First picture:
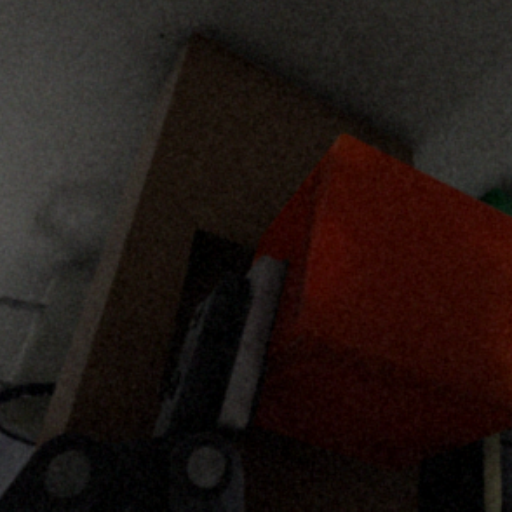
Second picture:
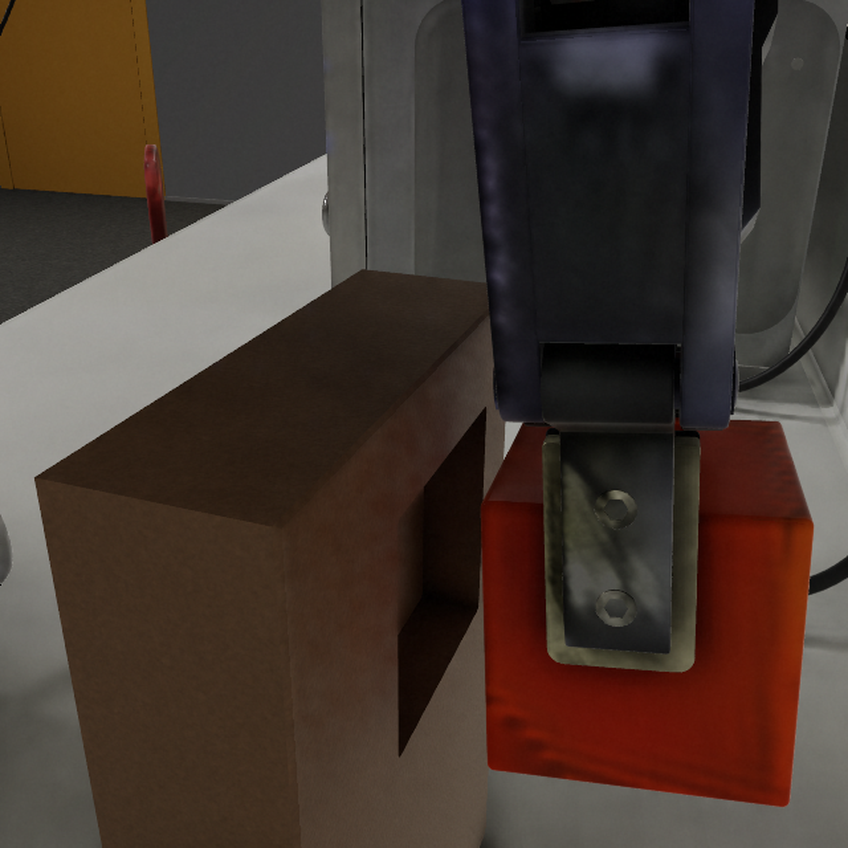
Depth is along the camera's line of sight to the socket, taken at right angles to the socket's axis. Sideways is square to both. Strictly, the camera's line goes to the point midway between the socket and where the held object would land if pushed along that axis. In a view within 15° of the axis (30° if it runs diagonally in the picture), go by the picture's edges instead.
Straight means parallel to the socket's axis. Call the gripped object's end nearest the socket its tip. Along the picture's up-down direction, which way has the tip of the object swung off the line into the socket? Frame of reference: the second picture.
Downward

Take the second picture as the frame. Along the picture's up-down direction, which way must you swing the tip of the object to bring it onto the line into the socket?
Upward

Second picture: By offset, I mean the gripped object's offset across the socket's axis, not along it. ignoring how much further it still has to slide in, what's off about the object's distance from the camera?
it's too close

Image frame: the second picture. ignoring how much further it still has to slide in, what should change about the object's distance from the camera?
make it farther

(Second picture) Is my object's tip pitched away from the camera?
No.

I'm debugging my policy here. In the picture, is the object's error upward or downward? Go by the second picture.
Upward

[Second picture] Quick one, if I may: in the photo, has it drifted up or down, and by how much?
Up, 2 mm
